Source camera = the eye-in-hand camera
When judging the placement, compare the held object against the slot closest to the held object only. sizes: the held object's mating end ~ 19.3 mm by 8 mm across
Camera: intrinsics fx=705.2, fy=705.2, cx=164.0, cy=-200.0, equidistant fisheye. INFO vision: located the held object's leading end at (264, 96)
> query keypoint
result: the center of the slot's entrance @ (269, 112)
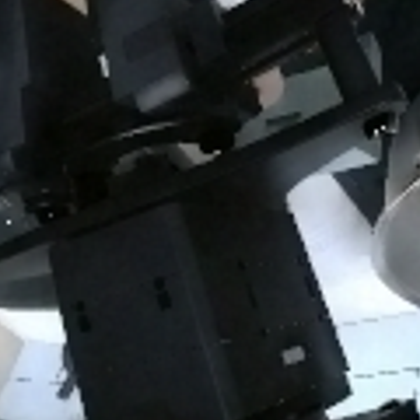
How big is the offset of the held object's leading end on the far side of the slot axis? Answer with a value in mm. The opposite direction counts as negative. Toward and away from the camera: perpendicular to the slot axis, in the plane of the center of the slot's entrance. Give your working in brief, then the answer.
Leading end at (264, 96), slot at (269, 112)
Gap along the axis ≈ 9.7 mm
Pushed straight in, it lands at (280, 106)
Its miss has a component of 6.6 px to the near side
Scale that way ≈ 2.77 px/mm
Offset = 6.6 / 2.77 = 2.4 mm
=> -2.4

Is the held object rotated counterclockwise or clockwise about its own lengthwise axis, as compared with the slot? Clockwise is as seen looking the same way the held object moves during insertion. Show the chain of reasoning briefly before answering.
Across its leading end, its midline runs from (248, 105) to (279, 87)
Matched to the slot, that would run from (248, 100) to (280, 92)
So it's rolled about 17° counterclockwise
=> Counterclockwise

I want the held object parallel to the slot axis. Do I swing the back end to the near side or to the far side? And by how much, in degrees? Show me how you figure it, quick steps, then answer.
If it were straight, the held object would be seen about 36° from end-on
It's seen about 38° from end-on
Its back end leans 38 - 36 = 2° to the far side, so its leading end points to the near side
=> Near side, 2°

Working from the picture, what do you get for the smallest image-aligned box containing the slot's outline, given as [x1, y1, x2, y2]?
[239, 89, 301, 133]

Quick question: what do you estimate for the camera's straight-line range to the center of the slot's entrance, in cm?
21.4 cm

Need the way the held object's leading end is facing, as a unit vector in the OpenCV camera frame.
[0.60, 0.63, 0.49]

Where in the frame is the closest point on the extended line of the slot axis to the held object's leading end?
(252, 102)
